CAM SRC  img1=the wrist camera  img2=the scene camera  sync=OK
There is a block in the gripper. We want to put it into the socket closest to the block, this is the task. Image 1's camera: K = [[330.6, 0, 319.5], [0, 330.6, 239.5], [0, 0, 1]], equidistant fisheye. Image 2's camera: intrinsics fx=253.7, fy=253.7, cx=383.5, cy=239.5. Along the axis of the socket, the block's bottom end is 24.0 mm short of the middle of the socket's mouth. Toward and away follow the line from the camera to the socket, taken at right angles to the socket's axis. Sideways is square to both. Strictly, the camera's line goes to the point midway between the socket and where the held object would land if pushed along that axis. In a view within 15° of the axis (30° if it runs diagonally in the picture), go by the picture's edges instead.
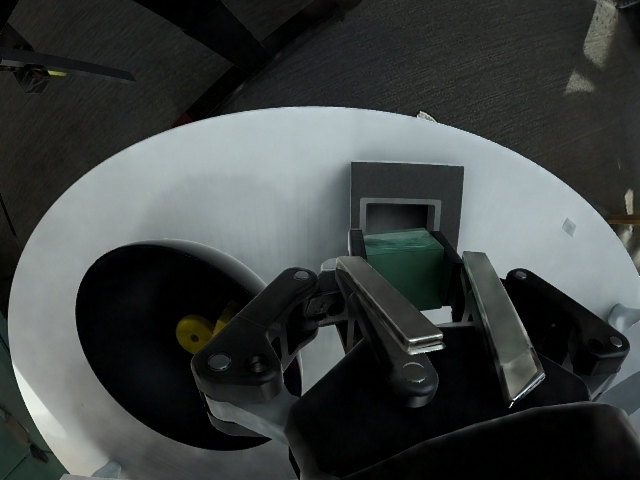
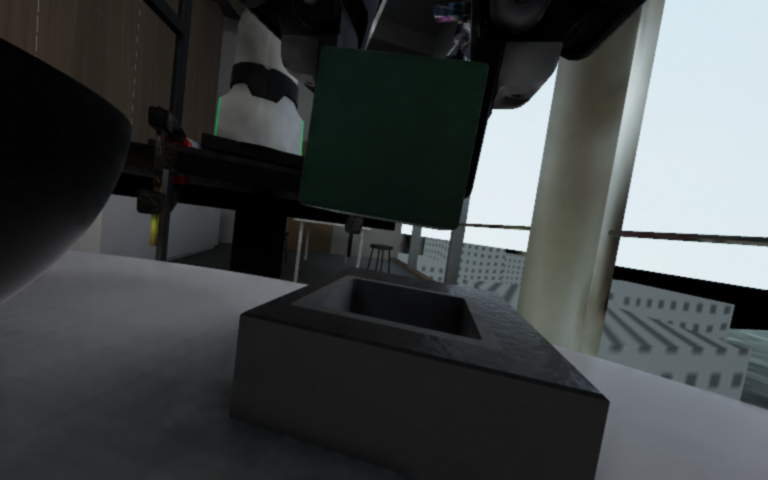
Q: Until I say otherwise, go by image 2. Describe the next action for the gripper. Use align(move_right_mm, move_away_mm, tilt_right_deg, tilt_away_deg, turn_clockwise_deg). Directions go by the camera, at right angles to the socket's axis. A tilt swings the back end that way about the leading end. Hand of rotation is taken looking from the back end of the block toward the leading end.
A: align(8.6, 5.9, -2, 0, 5)
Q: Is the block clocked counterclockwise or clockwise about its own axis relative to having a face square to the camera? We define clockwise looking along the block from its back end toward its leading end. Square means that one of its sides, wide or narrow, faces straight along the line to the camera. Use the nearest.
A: Clockwise
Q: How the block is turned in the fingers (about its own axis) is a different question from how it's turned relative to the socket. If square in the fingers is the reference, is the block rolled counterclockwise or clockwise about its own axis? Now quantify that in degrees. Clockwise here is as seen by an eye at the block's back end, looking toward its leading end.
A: Counterclockwise, 6°
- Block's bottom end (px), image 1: (392, 257)
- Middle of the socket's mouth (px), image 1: (399, 233)
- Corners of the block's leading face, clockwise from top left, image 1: (356, 232), (424, 227), (424, 279), (360, 285)
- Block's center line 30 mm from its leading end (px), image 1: (402, 278)
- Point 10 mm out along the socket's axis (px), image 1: (402, 237)
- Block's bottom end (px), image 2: (382, 219)
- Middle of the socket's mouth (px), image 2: (400, 300)
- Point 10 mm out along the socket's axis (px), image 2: (404, 269)
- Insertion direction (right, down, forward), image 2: [-0.14, 0.99, 0.06]
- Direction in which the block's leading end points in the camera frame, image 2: [-0.17, 0.98, 0.06]
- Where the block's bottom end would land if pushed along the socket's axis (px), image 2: (371, 302)
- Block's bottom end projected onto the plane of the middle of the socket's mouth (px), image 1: (387, 244)
